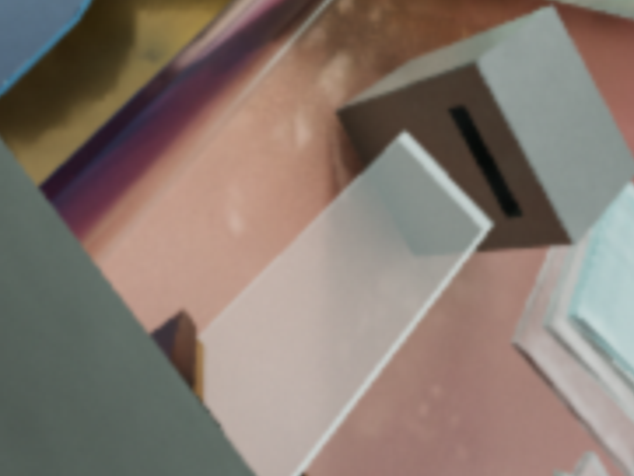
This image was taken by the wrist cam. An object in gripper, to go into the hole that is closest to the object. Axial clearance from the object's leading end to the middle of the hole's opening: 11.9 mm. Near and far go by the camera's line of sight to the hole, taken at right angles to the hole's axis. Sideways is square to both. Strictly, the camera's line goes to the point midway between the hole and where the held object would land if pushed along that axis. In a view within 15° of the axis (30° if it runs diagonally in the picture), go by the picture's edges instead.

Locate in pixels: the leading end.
(444, 180)

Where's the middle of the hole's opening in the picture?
(485, 162)

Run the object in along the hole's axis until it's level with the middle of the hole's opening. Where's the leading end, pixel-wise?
(476, 152)

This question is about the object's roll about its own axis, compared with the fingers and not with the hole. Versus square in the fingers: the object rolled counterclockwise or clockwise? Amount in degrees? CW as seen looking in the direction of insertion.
16 degrees counterclockwise

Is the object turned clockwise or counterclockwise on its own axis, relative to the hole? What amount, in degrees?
16 degrees counterclockwise

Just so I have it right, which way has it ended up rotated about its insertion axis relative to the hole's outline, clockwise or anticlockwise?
Anticlockwise

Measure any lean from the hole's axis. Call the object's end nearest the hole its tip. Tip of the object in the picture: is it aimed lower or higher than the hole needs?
higher

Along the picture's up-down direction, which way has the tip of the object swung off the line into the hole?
Upward
